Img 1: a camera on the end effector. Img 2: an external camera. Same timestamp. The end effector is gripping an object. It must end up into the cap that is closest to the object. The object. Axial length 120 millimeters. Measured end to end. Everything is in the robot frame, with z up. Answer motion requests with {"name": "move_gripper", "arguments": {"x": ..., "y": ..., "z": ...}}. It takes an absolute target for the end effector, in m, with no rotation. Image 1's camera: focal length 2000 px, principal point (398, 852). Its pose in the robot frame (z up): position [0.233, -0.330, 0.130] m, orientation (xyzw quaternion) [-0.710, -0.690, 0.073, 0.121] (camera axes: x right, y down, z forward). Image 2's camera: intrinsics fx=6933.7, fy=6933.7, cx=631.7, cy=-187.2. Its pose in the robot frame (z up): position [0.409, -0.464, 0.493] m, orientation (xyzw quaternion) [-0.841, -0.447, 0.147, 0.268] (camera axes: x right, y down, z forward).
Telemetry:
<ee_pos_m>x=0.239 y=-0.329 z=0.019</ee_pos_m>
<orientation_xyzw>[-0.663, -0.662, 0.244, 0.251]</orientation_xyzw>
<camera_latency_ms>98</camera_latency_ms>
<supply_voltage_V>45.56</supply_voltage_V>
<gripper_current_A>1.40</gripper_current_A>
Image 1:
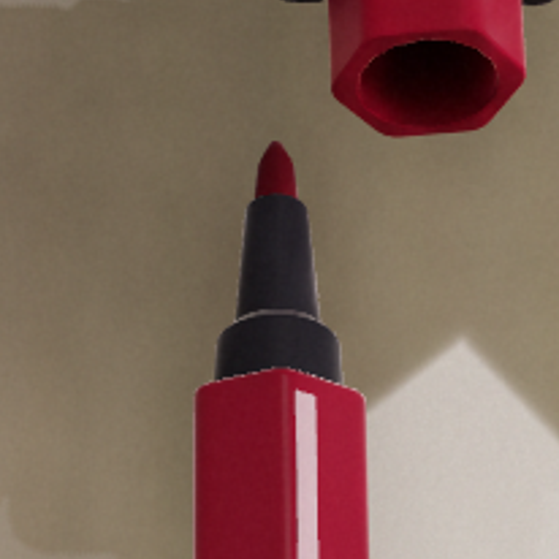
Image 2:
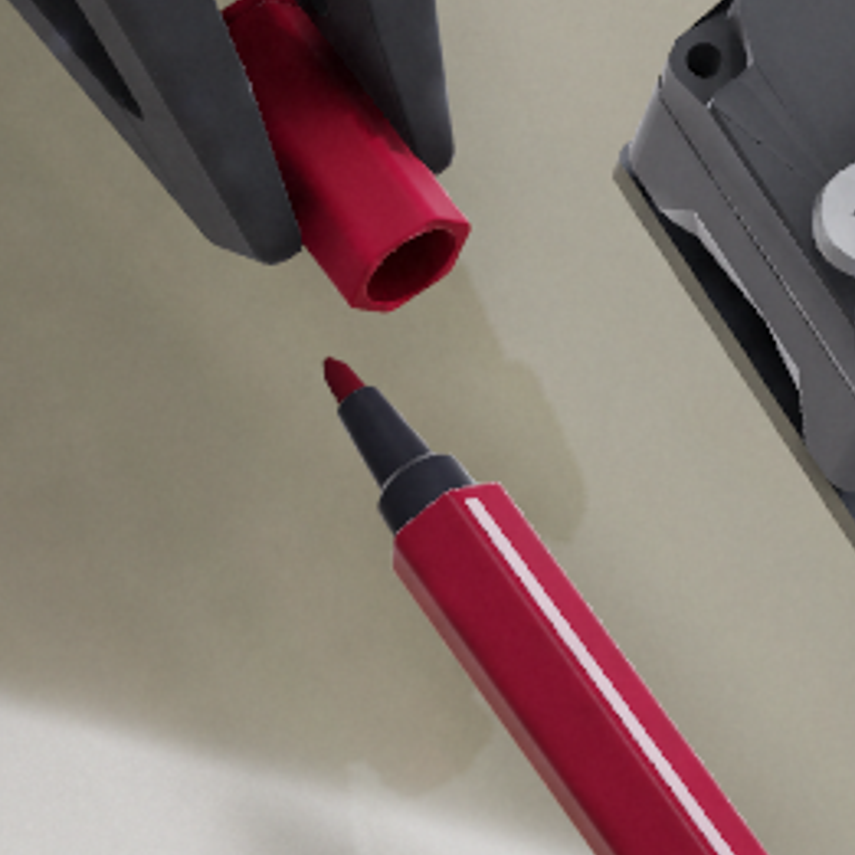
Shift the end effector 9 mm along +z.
{"name": "move_gripper", "arguments": {"x": 0.239, "y": -0.329, "z": 0.028}}
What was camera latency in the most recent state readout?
98 ms
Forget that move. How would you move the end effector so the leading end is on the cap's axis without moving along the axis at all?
{"name": "move_gripper", "arguments": {"x": 0.239, "y": -0.320, "z": 0.022}}
